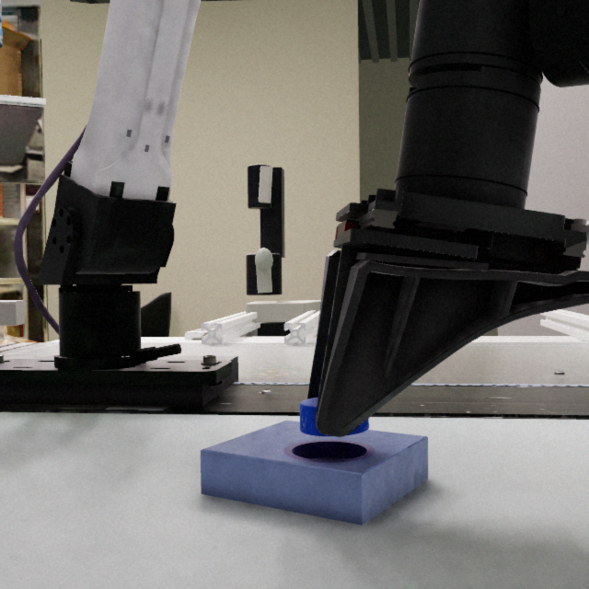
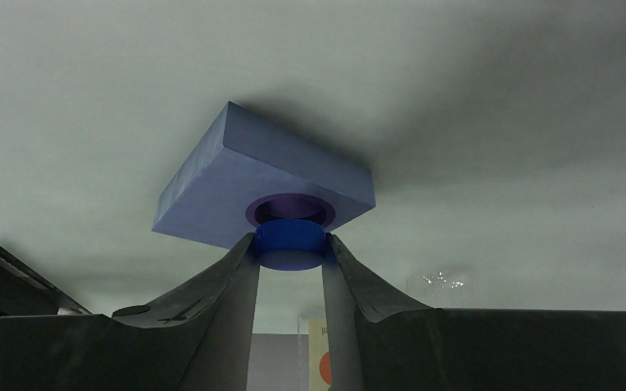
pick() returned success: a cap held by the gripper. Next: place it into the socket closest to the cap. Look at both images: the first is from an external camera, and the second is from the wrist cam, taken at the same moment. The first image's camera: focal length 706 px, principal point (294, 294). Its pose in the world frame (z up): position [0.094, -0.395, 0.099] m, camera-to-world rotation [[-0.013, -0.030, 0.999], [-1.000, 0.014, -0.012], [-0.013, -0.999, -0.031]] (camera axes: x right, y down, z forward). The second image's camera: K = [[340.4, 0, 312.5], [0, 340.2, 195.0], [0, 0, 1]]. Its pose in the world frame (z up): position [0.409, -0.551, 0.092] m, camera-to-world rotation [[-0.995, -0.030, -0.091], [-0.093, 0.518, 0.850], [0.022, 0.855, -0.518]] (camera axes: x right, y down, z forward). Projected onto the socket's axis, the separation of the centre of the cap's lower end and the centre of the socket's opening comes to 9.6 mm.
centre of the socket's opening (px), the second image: (290, 216)
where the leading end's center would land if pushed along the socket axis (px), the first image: (334, 450)
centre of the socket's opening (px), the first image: (329, 450)
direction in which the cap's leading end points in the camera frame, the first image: [0.05, 1.00, 0.02]
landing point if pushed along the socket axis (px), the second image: (291, 214)
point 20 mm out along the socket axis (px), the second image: (290, 258)
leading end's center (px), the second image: (290, 233)
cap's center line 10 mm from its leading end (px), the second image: (290, 255)

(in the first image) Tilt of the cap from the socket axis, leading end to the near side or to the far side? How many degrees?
0.3 degrees to the near side
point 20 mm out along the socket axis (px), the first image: (328, 405)
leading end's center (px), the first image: (334, 428)
